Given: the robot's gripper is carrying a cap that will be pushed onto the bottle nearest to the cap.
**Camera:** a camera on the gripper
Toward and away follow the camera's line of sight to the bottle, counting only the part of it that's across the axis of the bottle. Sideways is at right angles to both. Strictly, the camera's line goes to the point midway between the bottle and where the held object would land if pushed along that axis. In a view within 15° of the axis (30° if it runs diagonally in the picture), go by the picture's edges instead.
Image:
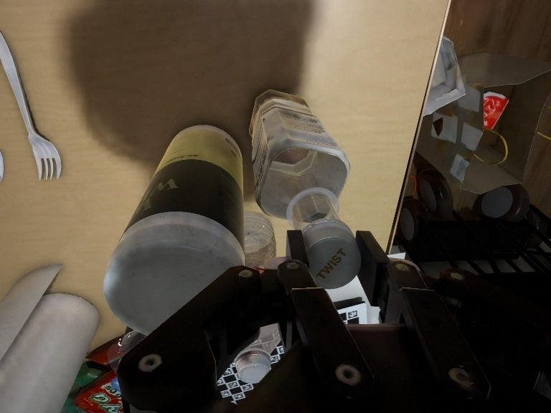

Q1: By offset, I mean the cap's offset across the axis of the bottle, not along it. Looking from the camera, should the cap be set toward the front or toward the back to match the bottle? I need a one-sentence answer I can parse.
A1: It should be set toward the front.
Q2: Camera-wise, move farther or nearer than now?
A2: Nearer
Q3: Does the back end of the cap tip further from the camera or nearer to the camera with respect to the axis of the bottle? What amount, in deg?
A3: nearer, 12.6°
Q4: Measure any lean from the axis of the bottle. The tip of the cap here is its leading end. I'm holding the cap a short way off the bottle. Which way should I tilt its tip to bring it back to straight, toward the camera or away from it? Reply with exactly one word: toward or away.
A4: toward
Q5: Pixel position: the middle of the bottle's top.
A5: (319, 230)
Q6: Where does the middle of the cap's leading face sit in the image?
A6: (324, 244)
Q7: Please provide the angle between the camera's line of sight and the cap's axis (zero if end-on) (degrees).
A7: 27.8°
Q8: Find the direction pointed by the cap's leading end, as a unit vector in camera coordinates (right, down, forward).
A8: [-0.02, -0.33, 0.94]
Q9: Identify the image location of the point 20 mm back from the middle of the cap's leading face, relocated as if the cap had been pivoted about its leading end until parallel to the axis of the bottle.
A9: (334, 269)
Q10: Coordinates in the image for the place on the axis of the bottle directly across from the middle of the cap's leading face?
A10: (322, 236)
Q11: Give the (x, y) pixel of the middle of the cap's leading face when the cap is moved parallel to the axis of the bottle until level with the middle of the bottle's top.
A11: (322, 237)
